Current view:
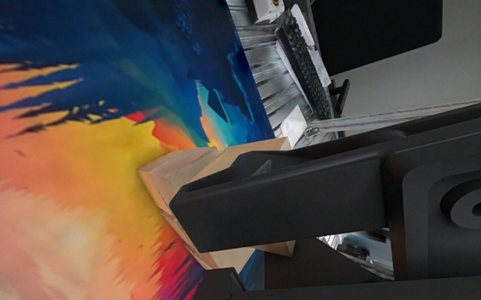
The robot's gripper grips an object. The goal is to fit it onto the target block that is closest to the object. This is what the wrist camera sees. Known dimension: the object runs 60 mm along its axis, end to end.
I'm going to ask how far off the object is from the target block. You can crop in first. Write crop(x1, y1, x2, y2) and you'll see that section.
crop(130, 130, 270, 270)
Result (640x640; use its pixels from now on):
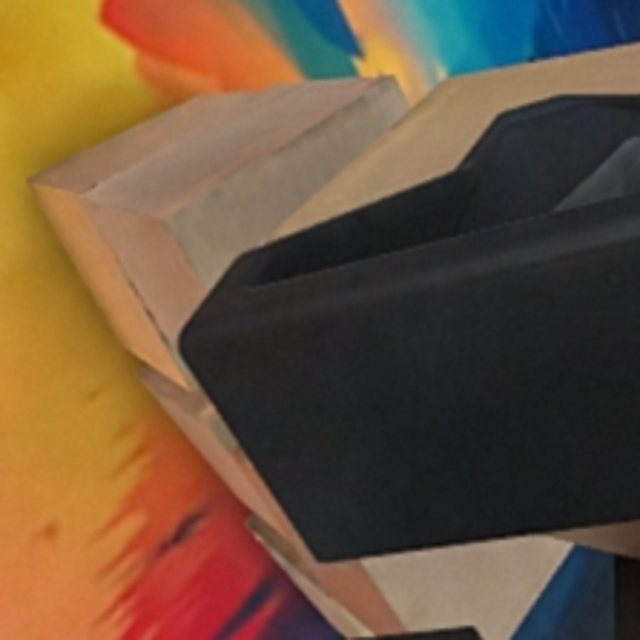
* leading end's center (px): (428, 274)
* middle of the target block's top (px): (356, 260)
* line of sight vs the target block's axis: 33.2°
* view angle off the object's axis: 49.3°
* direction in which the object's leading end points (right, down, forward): [-0.82, 0.13, 0.56]
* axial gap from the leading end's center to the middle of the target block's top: 22 mm
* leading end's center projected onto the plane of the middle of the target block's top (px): (365, 259)
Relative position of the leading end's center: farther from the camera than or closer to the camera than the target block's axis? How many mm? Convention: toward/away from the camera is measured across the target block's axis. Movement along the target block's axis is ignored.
farther, 2 mm
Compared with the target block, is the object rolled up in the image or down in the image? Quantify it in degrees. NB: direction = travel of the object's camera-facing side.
down, 0.8°
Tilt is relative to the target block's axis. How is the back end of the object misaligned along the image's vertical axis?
Tilted up
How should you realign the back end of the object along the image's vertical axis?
Tilt it down
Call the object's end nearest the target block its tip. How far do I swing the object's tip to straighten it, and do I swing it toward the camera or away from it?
10.1°, away from the camera
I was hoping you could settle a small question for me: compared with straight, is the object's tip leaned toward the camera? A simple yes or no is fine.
Yes
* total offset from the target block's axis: 2 mm
